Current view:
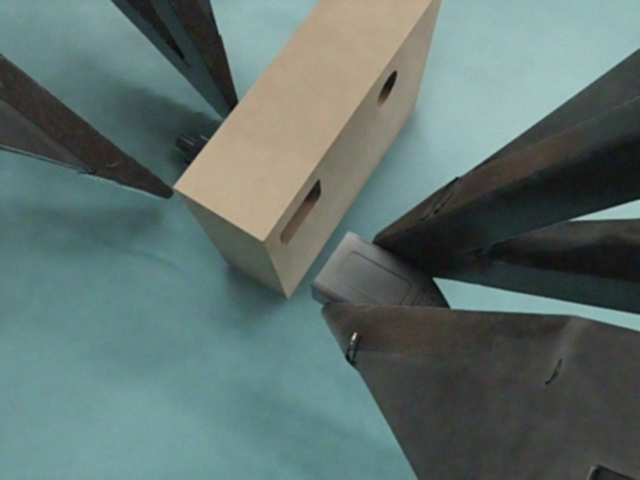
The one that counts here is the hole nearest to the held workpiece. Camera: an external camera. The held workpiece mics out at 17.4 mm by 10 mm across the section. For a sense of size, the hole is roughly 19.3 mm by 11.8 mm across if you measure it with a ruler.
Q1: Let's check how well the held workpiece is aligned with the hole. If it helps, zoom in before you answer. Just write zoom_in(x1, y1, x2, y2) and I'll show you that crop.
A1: zoom_in(80, 130, 380, 430)
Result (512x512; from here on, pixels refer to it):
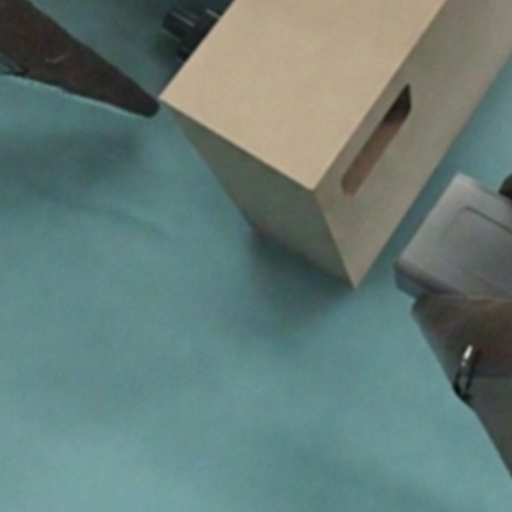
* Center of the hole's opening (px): (377, 143)
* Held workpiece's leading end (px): (424, 228)
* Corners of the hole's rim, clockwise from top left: (409, 79), (411, 110), (347, 205), (339, 180)
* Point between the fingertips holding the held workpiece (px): (490, 260)
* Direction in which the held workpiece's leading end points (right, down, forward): [-0.84, -0.47, 0.27]
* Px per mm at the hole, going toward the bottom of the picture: 6.4
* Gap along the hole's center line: 15 mm
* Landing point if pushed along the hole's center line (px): (338, 177)
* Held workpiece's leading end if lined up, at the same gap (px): (457, 190)
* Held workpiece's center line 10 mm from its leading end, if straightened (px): (484, 264)
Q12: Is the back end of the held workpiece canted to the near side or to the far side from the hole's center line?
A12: Near side
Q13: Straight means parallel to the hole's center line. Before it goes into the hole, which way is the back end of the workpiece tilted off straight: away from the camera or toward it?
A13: The back end is tilted 4° toward the camera.
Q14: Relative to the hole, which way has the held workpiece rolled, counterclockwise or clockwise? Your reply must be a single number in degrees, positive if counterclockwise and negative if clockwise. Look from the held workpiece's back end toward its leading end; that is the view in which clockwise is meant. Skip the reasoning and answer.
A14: -7
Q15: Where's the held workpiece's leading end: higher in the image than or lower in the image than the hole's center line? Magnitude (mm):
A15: Lower, 7 mm
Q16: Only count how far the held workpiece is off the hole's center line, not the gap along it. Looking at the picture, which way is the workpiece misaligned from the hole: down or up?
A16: Down
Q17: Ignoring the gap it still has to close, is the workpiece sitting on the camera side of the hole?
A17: Yes
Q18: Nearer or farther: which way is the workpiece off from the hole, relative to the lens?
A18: Nearer
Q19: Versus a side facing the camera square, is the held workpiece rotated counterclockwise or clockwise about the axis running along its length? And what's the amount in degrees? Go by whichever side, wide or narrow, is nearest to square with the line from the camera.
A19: Clockwise, 20°
